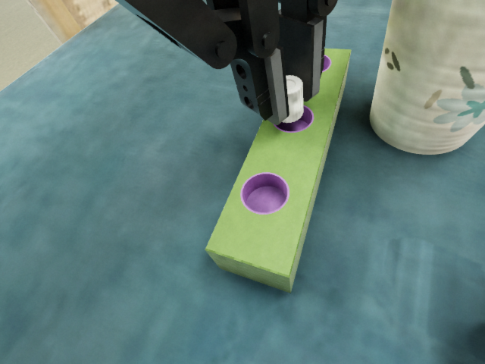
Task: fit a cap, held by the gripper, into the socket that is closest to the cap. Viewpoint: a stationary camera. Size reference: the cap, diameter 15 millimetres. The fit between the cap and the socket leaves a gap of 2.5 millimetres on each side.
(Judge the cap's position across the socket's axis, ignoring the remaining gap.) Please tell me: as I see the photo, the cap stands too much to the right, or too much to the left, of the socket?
Too much to the left
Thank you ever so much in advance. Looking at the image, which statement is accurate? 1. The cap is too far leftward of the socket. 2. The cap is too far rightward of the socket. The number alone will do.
1
